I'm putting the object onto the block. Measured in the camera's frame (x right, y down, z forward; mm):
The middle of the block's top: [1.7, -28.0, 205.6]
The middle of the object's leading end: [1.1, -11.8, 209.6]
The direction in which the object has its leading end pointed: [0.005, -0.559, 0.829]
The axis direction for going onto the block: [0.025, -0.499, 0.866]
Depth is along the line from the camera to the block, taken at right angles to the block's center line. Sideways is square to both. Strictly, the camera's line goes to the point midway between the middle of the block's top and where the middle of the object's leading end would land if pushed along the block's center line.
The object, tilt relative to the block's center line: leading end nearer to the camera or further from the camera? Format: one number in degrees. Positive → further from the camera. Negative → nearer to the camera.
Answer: -4
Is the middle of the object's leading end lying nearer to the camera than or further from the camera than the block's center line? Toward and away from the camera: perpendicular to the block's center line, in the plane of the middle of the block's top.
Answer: Further
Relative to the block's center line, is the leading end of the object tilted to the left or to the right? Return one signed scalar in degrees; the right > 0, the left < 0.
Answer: -1
